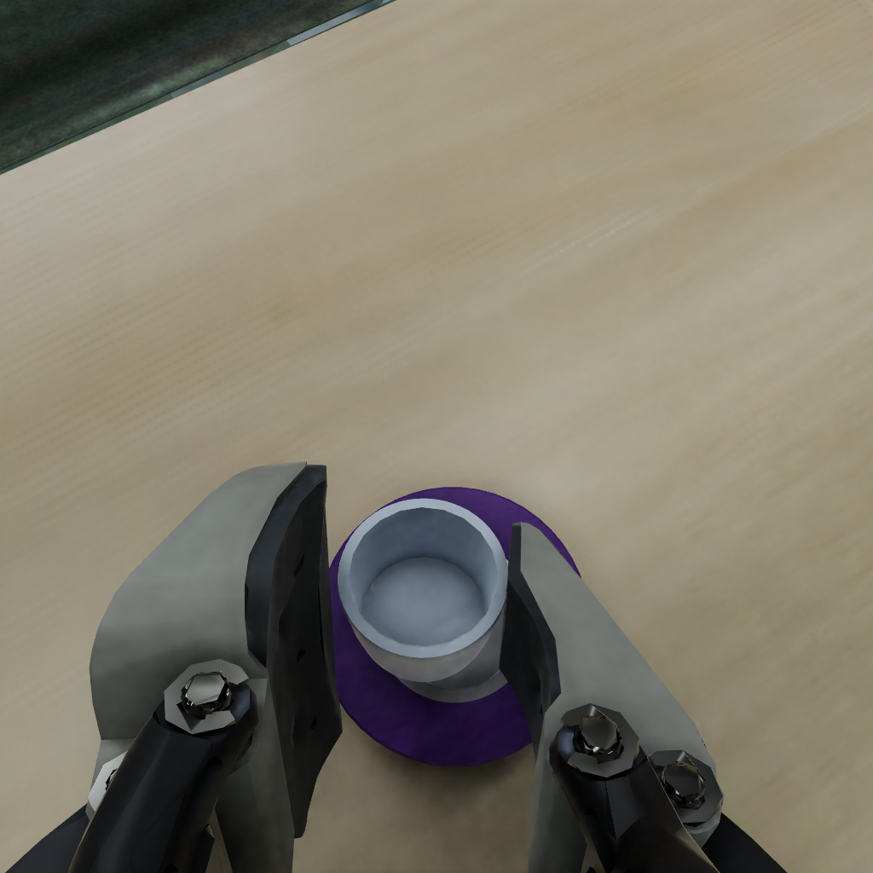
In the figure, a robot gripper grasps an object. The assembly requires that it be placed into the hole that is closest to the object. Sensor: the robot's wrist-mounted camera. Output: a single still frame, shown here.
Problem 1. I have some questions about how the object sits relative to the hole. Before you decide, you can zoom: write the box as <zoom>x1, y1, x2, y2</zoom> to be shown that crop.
<zoom>260, 440, 600, 780</zoom>
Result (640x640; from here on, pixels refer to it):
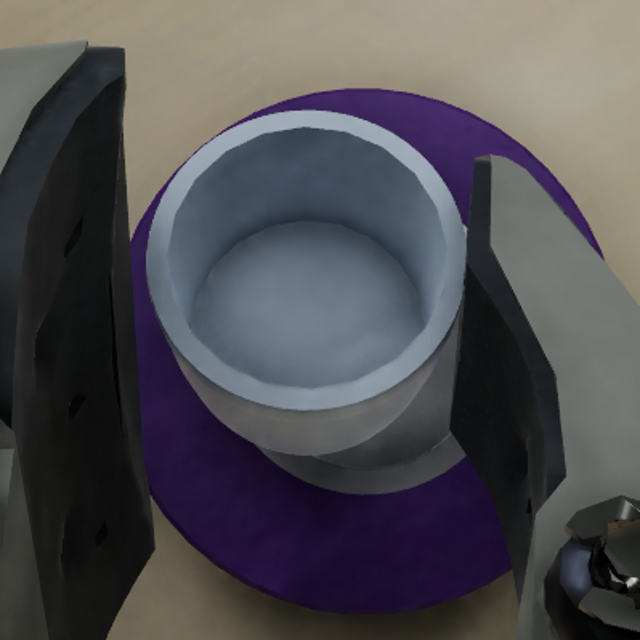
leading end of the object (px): (307,337)
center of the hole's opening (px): (365,334)
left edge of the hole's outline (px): (238,334)
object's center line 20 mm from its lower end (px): (307,262)
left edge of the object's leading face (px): (187,337)
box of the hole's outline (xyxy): [239, 209, 491, 468]
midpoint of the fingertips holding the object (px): (311,169)
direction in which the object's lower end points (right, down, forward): [-0.01, 0.55, 0.83]

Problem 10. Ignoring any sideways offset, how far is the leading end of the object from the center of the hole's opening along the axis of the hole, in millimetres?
Can't tell exactly when looking along the axis: probably 2 to 20 mm. A side view would settle it.
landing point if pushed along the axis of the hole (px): (307,349)
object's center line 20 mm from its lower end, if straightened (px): (307,312)

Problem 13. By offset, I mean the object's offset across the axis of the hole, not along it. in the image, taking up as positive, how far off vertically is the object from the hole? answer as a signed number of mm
-1.6 mm

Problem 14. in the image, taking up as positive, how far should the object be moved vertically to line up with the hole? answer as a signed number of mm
+1.6 mm

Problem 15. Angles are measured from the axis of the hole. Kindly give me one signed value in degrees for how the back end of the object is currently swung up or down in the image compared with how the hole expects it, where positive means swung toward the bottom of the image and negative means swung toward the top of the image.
-13°
